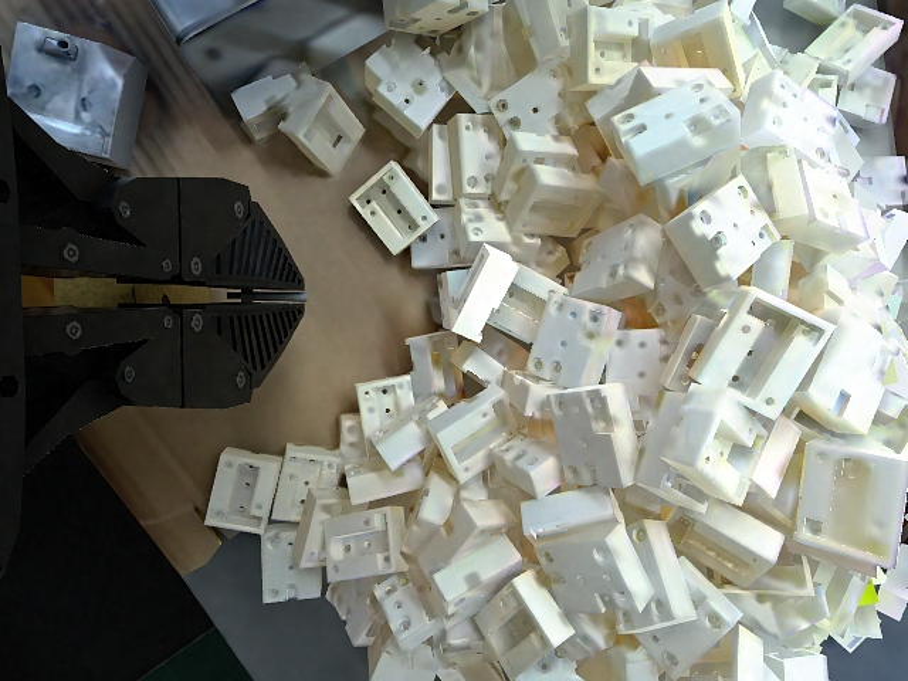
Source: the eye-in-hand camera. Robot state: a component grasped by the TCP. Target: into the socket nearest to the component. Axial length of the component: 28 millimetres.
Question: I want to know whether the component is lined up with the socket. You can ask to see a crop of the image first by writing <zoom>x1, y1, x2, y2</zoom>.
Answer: <zoom>130, 200, 330, 400</zoom>
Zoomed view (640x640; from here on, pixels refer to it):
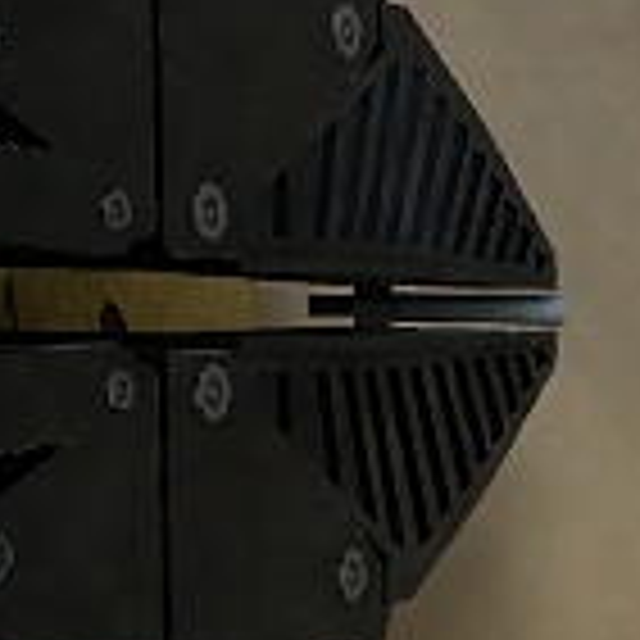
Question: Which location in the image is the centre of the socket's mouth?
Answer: [117, 338]
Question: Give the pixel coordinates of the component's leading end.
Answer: [308, 305]
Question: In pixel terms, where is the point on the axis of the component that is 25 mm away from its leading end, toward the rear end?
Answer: [537, 311]
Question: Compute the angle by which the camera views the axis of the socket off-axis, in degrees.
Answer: 72 degrees
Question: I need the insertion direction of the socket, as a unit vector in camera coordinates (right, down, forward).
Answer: [-0.98, 0.17, -0.15]
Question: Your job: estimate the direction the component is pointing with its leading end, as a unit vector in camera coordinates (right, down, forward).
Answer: [-0.96, -0.01, -0.29]
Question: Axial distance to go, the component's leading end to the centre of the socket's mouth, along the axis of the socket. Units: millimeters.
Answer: 22 mm
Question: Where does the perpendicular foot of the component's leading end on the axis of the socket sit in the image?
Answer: [317, 308]
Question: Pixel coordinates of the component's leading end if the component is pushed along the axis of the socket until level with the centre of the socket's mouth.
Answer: [104, 335]
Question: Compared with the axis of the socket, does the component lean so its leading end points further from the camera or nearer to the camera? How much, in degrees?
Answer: nearer, 7 degrees
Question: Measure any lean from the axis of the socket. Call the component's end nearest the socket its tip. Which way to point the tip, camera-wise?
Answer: Away from the camera.
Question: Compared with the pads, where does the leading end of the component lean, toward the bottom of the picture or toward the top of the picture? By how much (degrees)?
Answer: up, 1 degree
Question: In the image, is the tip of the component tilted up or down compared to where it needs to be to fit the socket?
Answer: up
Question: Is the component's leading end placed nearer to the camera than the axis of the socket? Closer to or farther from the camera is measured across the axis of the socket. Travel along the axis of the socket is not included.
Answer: yes
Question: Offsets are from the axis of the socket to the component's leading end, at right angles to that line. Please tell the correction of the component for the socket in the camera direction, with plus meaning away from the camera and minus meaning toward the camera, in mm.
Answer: +4 mm
